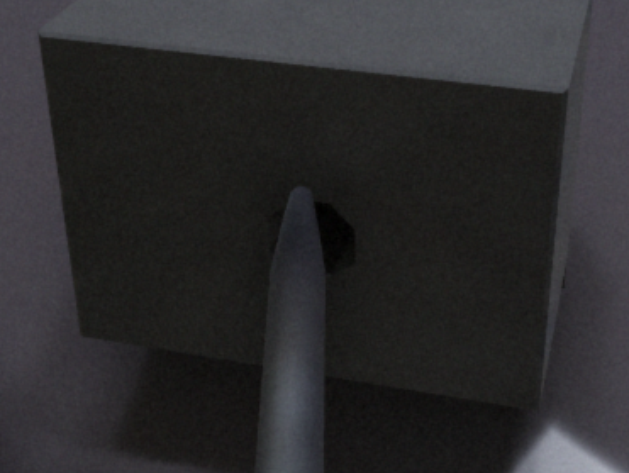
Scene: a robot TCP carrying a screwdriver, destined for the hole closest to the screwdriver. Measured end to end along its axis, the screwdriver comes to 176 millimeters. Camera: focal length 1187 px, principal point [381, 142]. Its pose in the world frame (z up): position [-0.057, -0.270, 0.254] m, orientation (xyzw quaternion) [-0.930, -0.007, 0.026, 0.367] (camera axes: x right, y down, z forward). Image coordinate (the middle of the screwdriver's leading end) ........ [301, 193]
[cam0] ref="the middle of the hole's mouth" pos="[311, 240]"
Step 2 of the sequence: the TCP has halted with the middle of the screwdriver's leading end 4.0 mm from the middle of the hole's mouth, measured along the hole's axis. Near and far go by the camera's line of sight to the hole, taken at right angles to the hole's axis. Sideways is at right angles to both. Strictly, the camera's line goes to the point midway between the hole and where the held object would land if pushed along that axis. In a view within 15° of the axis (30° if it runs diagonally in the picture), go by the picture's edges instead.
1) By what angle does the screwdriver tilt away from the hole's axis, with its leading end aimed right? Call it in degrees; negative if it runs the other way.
-15

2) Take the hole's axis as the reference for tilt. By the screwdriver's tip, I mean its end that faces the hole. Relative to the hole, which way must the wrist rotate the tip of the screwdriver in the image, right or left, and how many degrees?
Right, 15 degrees

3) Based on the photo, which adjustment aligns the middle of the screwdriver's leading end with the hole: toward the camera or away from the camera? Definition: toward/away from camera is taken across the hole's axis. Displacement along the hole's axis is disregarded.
away

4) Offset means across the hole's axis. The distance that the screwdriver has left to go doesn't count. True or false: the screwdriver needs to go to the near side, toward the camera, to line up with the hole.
False

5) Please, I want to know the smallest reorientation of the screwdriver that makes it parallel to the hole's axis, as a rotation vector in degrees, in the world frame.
[-2, -5, -15]

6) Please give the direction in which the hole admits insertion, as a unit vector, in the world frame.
[0.19, 0.93, -0.32]

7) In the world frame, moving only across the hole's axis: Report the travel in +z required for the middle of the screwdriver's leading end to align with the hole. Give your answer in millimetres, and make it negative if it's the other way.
-8.9
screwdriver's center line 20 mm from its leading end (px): [297, 291]
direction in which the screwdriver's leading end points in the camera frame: [-0.04, -0.49, 0.87]
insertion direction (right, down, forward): [0.23, -0.46, 0.86]
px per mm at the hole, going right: 7.7
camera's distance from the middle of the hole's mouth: 15.5 cm
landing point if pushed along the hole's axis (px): [310, 178]
